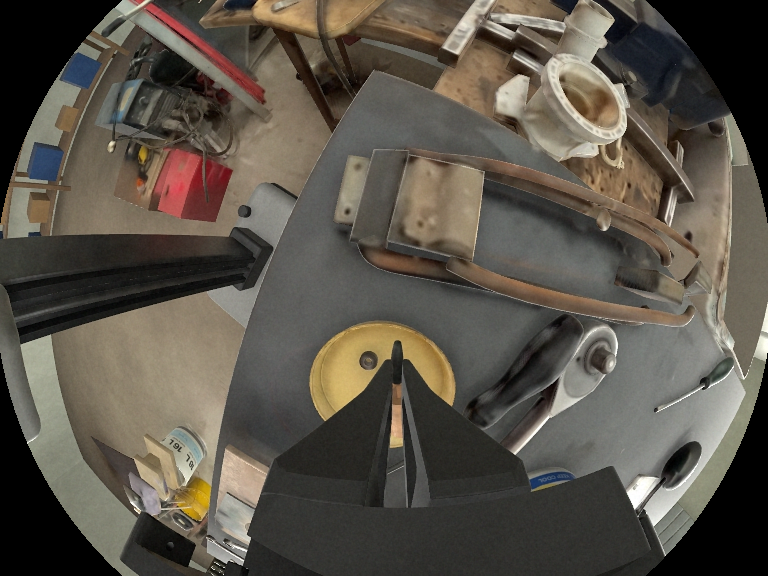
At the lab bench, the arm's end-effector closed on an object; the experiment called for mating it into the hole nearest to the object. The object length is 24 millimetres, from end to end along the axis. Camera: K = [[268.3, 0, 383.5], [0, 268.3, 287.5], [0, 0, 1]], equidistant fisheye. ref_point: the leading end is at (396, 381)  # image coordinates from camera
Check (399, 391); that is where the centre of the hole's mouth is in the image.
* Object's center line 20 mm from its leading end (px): (397, 349)
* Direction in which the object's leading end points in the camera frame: [0.03, 0.87, 0.50]
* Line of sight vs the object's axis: 40°
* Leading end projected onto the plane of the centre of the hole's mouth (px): (398, 396)
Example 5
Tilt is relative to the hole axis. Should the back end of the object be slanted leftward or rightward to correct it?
It should be slanted leftward.
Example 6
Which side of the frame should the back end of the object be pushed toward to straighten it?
Left
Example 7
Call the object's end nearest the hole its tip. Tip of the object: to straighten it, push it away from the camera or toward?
Toward
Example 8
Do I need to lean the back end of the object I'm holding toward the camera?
No.
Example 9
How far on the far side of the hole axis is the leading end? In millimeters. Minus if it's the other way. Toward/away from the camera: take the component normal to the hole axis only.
-3.1
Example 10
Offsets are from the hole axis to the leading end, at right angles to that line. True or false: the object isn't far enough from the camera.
True
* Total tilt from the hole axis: 10°
